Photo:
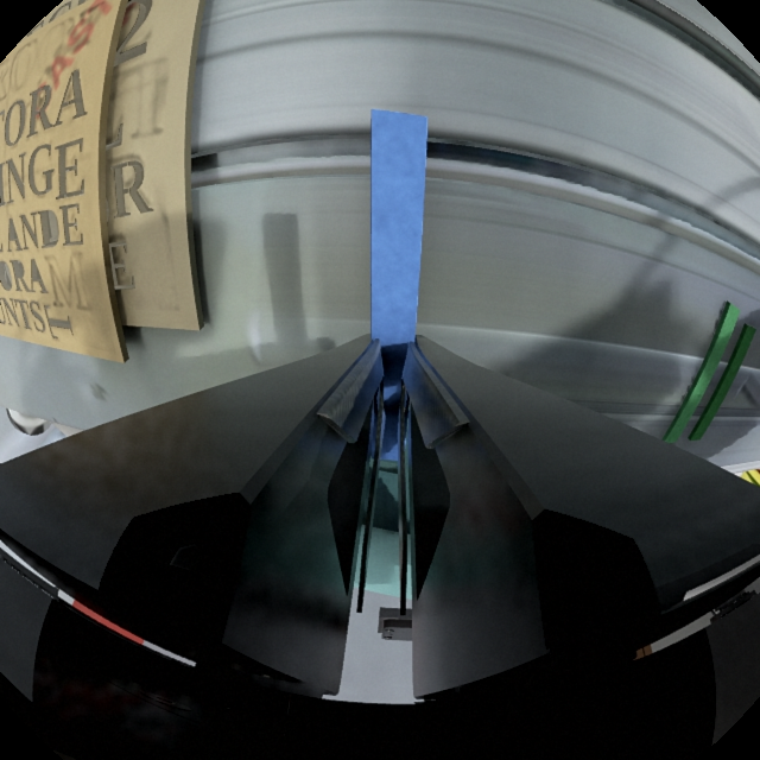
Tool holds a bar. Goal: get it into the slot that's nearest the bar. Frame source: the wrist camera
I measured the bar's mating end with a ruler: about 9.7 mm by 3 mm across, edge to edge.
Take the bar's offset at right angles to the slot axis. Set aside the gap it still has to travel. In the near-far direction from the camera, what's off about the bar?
It's too far from the camera.
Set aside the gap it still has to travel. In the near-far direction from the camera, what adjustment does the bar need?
Move it nearer the camera.
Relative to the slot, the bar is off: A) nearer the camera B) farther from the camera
B
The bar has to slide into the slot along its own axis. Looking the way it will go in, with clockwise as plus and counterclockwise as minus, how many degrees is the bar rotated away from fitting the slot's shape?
-11°
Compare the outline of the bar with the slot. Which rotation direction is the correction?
Clockwise
